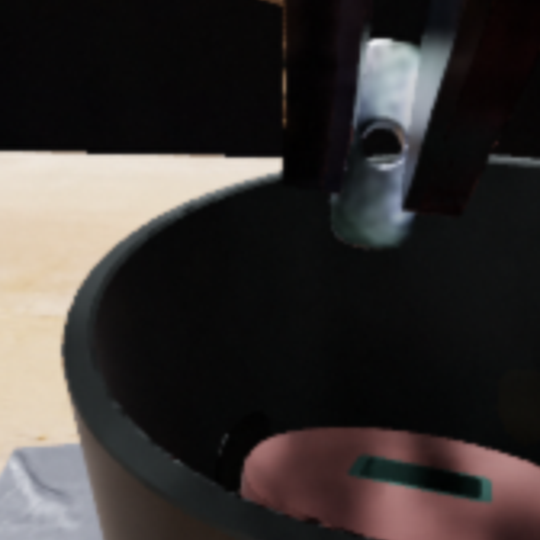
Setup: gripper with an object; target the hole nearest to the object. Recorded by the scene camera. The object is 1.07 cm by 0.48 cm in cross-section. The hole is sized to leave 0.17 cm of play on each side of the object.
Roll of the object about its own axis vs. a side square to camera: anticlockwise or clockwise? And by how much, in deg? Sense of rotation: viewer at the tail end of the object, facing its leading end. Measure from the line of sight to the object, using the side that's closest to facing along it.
Anticlockwise, 2.1°
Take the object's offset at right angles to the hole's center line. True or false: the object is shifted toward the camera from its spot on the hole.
False
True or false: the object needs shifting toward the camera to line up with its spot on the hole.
True
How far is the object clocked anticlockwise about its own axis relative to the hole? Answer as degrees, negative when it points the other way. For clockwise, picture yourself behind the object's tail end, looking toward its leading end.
+12.3
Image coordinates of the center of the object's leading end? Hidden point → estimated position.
x=367, y=247
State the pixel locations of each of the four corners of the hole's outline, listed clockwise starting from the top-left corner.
x=369, y=456, x=481, y=478, x=480, y=499, x=357, y=475
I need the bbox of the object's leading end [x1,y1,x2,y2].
[331, 241, 405, 253]
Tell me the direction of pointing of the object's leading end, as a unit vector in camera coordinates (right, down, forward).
[-0.14, 0.99, -0.06]
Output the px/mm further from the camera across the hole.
2.7
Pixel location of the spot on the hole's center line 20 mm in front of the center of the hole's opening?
x=442, y=308
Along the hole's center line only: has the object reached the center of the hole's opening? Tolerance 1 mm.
No
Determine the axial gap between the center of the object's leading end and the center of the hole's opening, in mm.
26.2 mm
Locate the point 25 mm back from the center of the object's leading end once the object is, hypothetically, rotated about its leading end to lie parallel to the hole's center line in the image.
x=392, y=51
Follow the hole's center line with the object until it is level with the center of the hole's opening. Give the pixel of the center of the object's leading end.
x=340, y=459
